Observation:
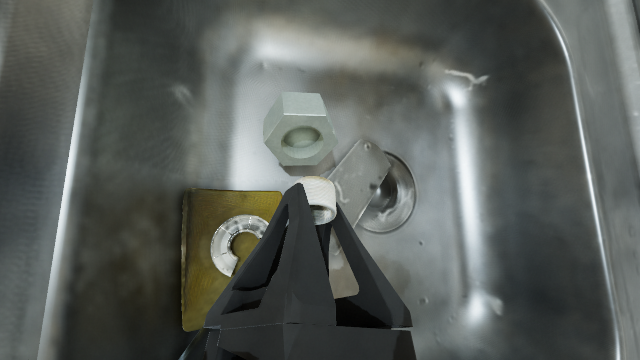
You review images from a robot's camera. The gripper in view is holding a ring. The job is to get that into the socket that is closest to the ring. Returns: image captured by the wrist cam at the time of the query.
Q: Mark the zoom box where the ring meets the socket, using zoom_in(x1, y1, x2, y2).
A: zoom_in(230, 90, 390, 250)
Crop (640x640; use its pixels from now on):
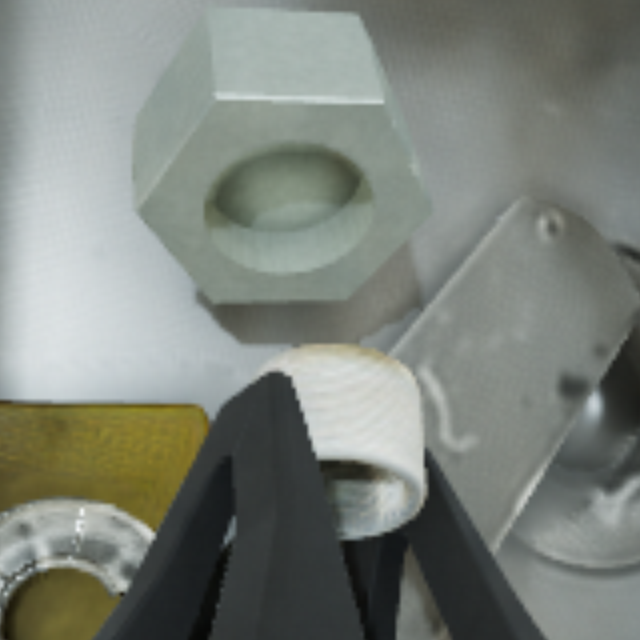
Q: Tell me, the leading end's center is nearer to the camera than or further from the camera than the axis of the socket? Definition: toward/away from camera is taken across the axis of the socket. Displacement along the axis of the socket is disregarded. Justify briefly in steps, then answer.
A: Leading end at x=333, y=395, socket at x=290, y=212
Gap along the axis ≈ 37.5 mm
Pushed straight in, it lands at x=307, y=244
Its miss has a component of 34.3 px further from the camera
Scale that way ≈ 3.85 px/mm
Offset = 34.3 / 3.85 = 8.9 mm
Final answer: Further
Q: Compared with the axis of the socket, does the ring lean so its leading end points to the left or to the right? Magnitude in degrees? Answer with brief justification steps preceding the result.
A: Leading end at x=333, y=395
20 mm back along its center line: x=331, y=499
If it were straight, that would be at x=351, y=497
The difference has a component of 19.7 px to the left
At about 6.4 px/mm, that's 19.7 / 6.4 = 3.1 mm
Its back end leans asin(3.1 / 20) = 9° that way, so its leading end points to the right
Final answer: 9° right
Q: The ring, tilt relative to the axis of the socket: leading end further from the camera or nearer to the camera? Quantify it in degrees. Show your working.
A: Leading end at x=333, y=395
20 mm back along its center line: x=331, y=499
If it were straight, that would be at x=351, y=497
The difference has a component of 0.6 px further from the camera
At about 3.17 px/mm, that's 0.6 / 3.17 = 0.2 mm
Its back end leans asin(0.2 / 20) = 1° that way, so its leading end points nearer to the camera
Final answer: 1° nearer
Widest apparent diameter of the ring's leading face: 172 px
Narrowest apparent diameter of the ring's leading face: 100 px
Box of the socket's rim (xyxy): [203, 142, 373, 273]
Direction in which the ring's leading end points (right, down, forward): [0.00, -0.79, 0.61]
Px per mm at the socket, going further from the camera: 4.0
